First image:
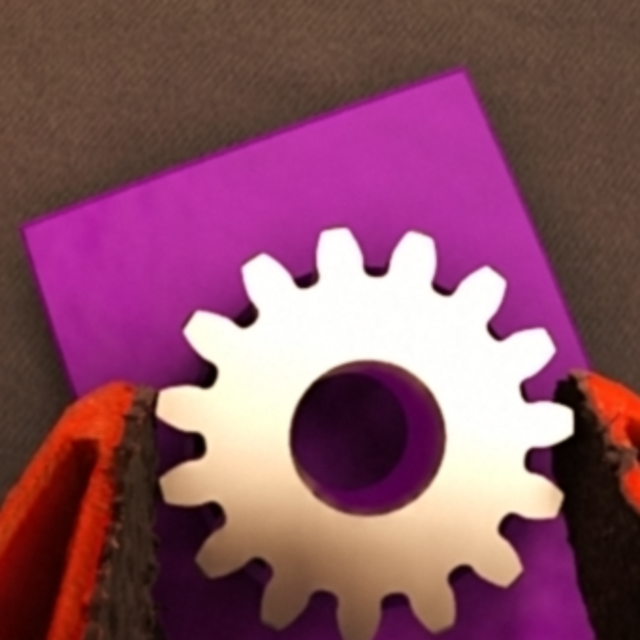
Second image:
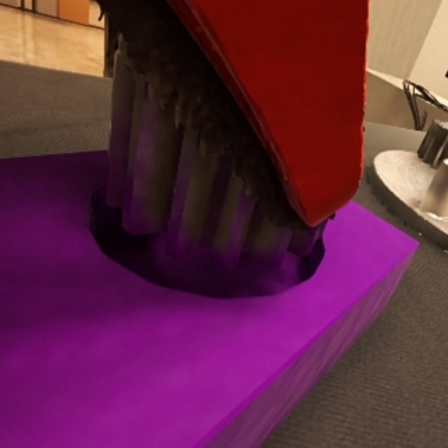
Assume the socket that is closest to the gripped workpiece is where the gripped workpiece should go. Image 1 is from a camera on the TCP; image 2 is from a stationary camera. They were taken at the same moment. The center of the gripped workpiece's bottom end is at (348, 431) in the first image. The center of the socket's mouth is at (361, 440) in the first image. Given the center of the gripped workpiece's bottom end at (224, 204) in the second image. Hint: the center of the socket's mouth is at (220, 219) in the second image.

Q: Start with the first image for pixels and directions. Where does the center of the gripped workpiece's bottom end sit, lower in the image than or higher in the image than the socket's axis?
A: higher
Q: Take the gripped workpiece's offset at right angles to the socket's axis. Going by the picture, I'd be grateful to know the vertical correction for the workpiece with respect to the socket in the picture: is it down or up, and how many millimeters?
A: Down, 1.2 mm
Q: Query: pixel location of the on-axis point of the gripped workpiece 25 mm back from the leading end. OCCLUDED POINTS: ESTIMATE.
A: (367, 437)
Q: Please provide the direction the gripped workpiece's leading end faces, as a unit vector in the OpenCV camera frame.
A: [-0.05, 0.20, 0.98]
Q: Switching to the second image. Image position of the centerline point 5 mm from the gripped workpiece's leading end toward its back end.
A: (229, 183)
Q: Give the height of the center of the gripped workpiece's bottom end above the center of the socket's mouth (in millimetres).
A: 2.5 mm
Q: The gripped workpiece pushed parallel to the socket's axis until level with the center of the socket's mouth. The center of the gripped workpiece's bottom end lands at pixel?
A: (222, 213)
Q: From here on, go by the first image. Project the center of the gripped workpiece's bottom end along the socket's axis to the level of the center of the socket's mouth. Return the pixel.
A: (347, 430)
